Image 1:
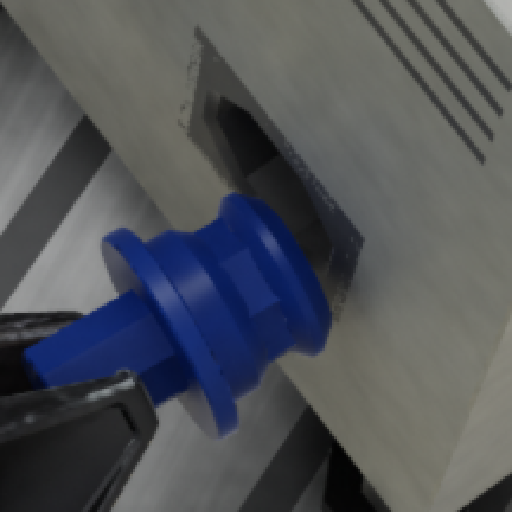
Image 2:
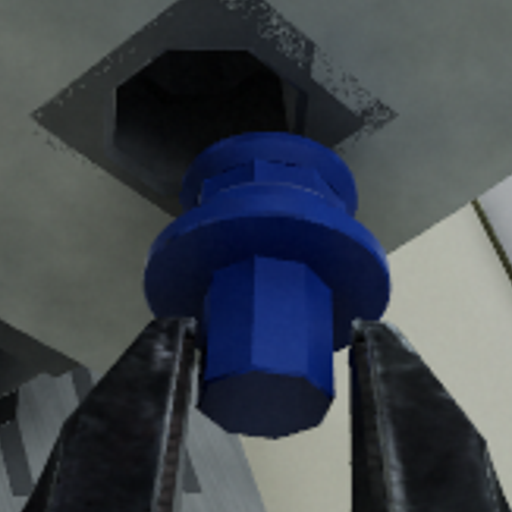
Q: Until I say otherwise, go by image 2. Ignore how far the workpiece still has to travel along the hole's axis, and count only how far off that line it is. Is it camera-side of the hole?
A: No.

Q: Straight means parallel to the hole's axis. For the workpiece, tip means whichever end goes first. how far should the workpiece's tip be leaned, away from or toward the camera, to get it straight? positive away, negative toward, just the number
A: -2°

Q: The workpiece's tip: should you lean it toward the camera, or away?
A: toward

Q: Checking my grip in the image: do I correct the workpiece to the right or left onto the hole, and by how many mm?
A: Left, 6 mm

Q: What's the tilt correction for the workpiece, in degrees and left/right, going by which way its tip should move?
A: 6° left

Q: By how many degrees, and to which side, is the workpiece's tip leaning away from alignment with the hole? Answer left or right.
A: 6 degrees, right

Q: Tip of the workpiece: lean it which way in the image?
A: Left
